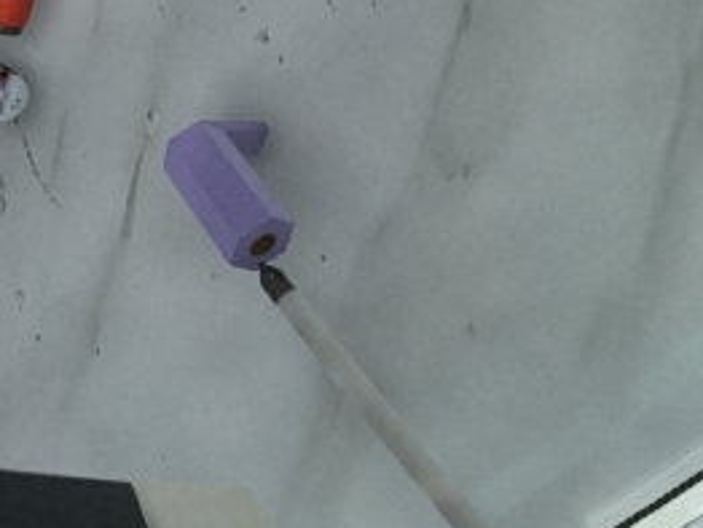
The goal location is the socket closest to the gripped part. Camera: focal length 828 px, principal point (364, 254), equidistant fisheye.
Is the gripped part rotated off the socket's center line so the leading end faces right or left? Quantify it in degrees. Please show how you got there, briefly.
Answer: Leading end at (260, 263)
50 mm back along its center line: (388, 426)
If it were straight, that would be at (382, 429)
The difference has a component of 6.8 px right
At about 4.82 px/mm, that's 6.8 / 4.82 = 1.4 mm
Its rear end leans asin(1.4 / 50) = 2° that way, so its leading end points left
Answer: Left, 2°

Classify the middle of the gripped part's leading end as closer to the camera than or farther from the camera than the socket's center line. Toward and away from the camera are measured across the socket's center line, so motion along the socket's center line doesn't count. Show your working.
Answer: Leading end at (260, 263), socket at (262, 245)
Gap along the axis ≈ 1.6 mm
Pushed straight in, it lands at (256, 259)
Its miss has a component of 7.6 px farther from the camera
Scale that way ≈ 2.33 px/mm
Offset = 7.6 / 2.33 = 3.3 mm
Answer: Farther

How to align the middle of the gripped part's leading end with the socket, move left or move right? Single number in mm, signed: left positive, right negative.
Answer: -3.1
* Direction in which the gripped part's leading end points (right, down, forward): [-0.59, -0.67, 0.45]
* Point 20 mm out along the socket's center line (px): (308, 306)
